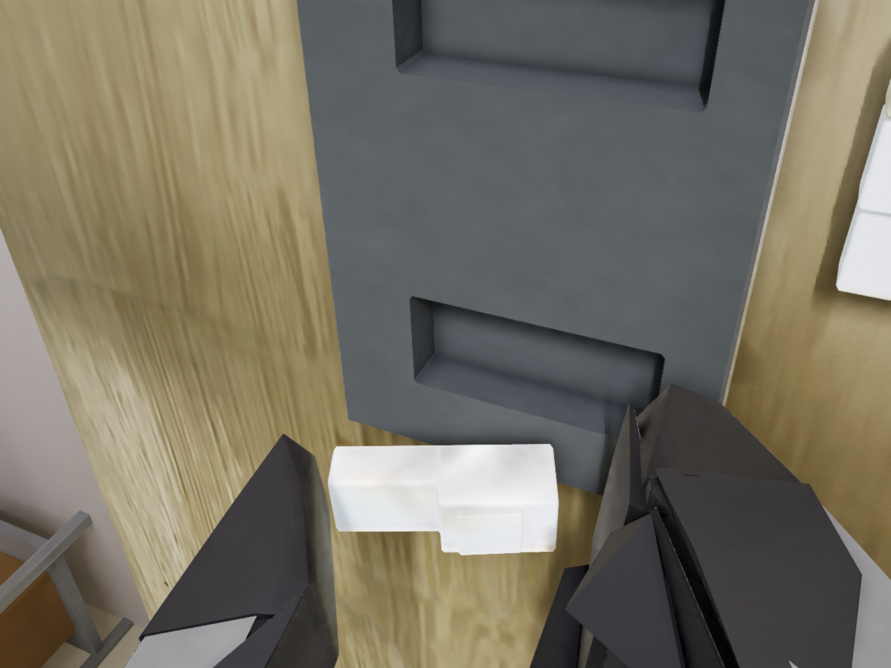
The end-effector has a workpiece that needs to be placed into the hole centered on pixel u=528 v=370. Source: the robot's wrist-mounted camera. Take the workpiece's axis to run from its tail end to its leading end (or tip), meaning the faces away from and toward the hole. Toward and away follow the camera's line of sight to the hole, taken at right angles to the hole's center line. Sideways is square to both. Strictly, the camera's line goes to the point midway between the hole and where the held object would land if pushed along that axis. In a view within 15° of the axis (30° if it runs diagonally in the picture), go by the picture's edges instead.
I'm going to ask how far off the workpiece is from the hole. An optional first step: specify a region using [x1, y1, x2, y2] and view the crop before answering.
[260, 128, 800, 668]
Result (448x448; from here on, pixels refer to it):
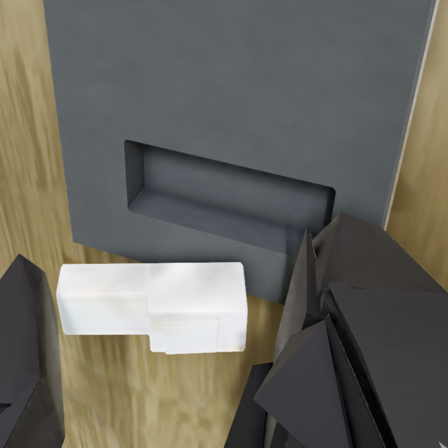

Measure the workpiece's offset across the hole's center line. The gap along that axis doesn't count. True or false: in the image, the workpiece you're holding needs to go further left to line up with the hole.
False

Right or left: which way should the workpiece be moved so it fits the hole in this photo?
right

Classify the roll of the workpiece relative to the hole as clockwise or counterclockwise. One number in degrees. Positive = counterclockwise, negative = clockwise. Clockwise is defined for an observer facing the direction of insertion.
1

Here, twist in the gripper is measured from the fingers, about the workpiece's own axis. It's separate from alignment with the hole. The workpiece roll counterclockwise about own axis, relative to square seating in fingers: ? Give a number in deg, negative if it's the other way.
1

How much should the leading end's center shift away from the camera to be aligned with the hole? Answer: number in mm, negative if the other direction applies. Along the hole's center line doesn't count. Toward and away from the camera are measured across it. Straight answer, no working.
-13.8

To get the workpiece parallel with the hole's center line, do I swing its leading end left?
no

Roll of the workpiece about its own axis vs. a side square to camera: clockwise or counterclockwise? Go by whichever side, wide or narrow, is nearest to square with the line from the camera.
counterclockwise
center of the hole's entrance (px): (222, 200)
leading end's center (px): (152, 282)
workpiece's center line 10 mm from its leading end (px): (150, 338)
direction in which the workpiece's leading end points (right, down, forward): [0.03, -0.62, 0.79]
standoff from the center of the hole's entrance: 7.8 mm
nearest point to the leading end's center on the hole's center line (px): (202, 234)
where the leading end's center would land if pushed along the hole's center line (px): (173, 249)
